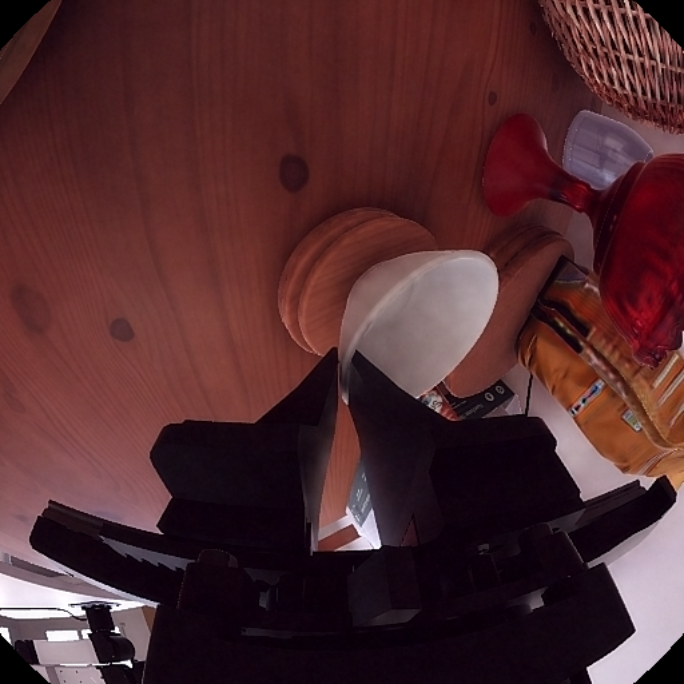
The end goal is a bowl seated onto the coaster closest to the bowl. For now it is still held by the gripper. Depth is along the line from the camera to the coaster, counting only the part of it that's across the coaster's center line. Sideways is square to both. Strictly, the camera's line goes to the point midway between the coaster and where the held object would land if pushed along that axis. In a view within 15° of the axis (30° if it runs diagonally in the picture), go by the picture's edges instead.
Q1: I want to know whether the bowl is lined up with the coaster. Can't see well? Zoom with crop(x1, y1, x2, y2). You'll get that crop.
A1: crop(220, 110, 490, 380)
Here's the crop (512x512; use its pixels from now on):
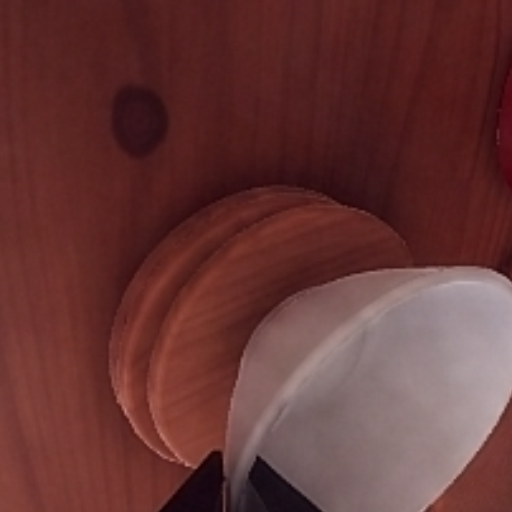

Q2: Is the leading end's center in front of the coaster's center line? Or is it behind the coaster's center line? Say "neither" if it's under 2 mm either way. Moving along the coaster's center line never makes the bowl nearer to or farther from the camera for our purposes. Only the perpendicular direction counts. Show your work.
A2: Leading end at (304, 351), coaster at (302, 360)
Gap along the axis ≈ 4.3 mm
Pushed straight on, it lands at (295, 343)
Its miss has a component of 16.8 px toward the viewer
Scale that way ≈ 2.38 px/mm
Offset = 16.8 / 2.38 = 7.1 mm
Answer: in front

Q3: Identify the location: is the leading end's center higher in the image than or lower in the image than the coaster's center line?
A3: higher

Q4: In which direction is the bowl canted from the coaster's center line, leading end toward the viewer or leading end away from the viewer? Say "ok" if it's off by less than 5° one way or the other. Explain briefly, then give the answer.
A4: Leading end at (304, 351)
30 mm back along its center line: (376, 421)
If it were straight, that would be at (375, 421)
The difference has a component of 1.1 px away from the viewer
At about 2.16 px/mm, that's 1.1 / 2.16 = 0.5 mm
Its back end leans asin(0.5 / 30) = 1° that way, so its leading end points toward the viewer
Answer: ok
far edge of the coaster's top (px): (362, 418)
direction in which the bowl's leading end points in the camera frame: [-0.49, -0.63, 0.61]
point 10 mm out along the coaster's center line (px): (323, 380)
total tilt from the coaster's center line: 1°
